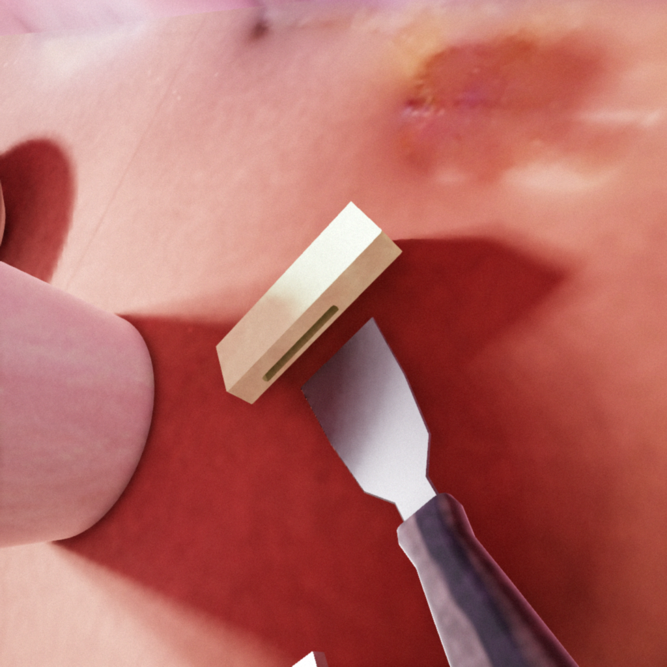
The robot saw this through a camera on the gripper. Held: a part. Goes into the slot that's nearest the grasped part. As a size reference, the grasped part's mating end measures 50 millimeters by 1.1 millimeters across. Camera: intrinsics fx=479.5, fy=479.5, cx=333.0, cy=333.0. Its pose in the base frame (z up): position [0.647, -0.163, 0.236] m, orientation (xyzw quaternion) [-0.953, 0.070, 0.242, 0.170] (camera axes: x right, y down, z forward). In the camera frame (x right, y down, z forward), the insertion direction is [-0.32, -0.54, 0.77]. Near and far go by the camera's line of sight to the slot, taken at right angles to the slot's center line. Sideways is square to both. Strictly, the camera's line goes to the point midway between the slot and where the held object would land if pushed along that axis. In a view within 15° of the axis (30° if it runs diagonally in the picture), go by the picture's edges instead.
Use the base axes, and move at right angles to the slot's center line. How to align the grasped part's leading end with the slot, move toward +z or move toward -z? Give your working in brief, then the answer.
Move to the right ≈ -13.7 mm, along [0.85, 0.40, -0.33]
Move away from the viewer ≈ -2.8 mm, along [-0.13, -0.44, -0.89]
z: -13.7 × -0.33 + -2.8 × -0.89 = 7.0 mm
So: +z

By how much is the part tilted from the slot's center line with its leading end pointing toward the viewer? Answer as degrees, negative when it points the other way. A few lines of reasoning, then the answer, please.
If it were straight, the part would be seen about 41° from end-on
It's seen about 42° from end-on
Its tail end leans 42 - 41 = 1° away from the viewer, so its leading end points toward the viewer
So: +1

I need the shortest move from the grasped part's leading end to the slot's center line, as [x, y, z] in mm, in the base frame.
[-11.3, -4.3, 7.0]

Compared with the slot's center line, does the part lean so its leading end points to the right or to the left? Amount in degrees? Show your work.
Leading end at (336, 353)
50 mm back along its center line: (376, 427)
If it were straight, that would be at (377, 426)
The difference has a component of 1.1 px to the left
At about 2.52 px/mm, that's 1.1 / 2.52 = 0.4 mm
Its tail end leans asin(0.4 / 50) = 0° that way
So: 0 degrees

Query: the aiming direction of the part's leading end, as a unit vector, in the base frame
[-0.49, 0.81, -0.32]

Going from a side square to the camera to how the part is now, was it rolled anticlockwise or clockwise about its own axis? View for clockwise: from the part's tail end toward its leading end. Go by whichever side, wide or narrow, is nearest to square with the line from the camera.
anticlockwise

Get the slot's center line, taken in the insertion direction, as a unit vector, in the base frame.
[-0.50, 0.80, -0.32]
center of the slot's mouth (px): (299, 344)
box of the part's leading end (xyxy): [300, 317, 373, 388]
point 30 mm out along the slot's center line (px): (317, 381)
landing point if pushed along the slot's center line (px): (325, 335)
